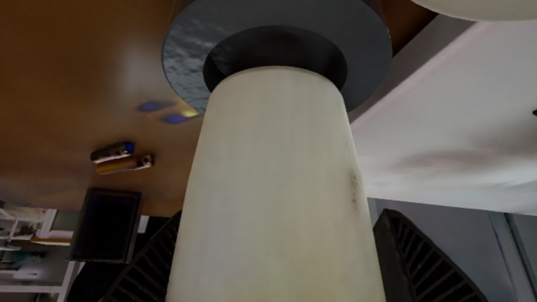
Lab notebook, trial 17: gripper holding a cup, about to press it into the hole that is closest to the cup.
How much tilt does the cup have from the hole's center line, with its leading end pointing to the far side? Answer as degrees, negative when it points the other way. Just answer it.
-3.6
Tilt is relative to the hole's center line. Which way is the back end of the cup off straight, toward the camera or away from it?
Away from the camera, by 3.6°.
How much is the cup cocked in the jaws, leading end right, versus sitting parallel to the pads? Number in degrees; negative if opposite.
1.0
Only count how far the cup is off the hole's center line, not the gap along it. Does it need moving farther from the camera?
No.
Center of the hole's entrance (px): (274, 81)
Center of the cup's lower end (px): (275, 101)
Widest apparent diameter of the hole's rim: 144 px
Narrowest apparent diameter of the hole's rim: 91 px
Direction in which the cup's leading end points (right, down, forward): [0.03, -0.91, 0.41]
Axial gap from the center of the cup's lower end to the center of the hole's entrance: 9.8 mm
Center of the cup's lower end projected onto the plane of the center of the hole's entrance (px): (275, 86)
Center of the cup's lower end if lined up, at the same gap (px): (274, 96)
